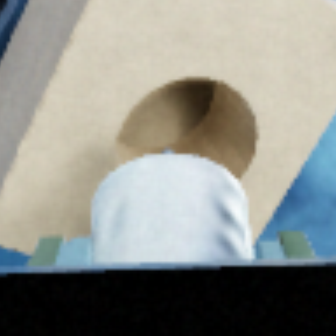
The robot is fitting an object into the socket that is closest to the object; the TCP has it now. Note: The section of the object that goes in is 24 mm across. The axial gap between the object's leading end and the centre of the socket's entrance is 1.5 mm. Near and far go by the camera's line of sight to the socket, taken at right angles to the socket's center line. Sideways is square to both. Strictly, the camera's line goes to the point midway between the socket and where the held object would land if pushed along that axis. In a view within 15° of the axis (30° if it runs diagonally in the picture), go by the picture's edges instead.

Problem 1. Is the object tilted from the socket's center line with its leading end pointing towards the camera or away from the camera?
Towards
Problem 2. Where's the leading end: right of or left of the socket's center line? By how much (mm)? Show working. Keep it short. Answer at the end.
Leading end at (167, 153), socket at (188, 146)
Gap along the axis ≈ 1.5 mm
Pushed straight in, it lands at (165, 149)
Its miss has a component of 21.2 px left
Scale that way ≈ 5.91 px/mm
Offset = 21.2 / 5.91 = 3.6 mm
Final answer: 3.6 mm left
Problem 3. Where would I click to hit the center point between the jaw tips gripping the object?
(172, 311)
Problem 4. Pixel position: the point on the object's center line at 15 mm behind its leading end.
(169, 217)
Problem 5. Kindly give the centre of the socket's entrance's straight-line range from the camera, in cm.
13.1 cm
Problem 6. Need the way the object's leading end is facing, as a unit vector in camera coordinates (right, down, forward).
[-0.07, -0.74, 0.67]
